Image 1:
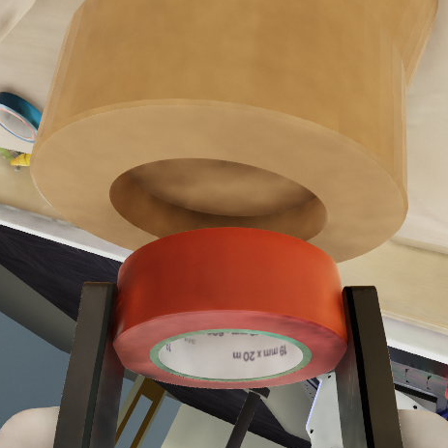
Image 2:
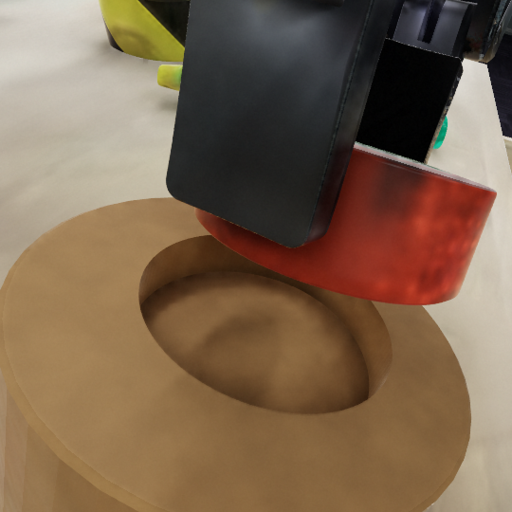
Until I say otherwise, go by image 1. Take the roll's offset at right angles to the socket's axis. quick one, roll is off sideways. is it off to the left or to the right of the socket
to the right

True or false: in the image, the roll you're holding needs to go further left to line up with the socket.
True

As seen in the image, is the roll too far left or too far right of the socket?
Too far right

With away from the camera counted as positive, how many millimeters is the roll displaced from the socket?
2.8 mm

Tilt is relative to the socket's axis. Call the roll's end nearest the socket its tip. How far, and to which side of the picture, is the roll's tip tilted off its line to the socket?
6° to the left

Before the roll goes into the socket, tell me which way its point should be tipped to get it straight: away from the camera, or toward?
Toward

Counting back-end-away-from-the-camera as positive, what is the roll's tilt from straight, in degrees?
-10 degrees
